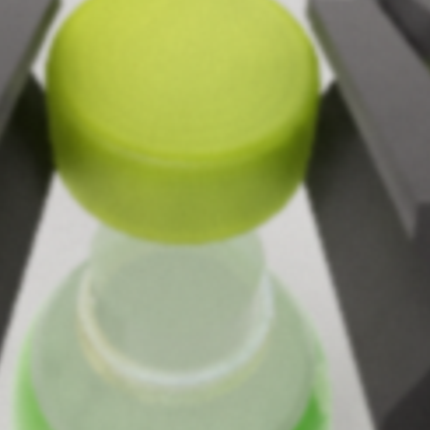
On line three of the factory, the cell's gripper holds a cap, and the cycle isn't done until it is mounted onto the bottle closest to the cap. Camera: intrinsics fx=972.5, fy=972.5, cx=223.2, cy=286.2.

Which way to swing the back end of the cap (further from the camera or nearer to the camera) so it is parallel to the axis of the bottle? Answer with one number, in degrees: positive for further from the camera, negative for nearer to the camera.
0
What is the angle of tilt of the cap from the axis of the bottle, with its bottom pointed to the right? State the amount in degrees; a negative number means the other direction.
0
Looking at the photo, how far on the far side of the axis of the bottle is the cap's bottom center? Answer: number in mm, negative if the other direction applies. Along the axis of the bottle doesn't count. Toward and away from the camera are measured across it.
-2.9
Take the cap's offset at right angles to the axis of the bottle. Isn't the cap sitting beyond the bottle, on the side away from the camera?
No
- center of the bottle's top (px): (177, 257)
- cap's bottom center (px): (182, 138)
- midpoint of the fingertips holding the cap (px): (182, 68)
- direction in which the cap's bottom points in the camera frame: [-0.06, 0.52, 0.85]
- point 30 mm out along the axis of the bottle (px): (181, 119)
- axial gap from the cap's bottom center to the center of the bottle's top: 30.0 mm
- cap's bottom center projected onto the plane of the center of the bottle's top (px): (177, 273)
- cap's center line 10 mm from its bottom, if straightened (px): (183, 78)
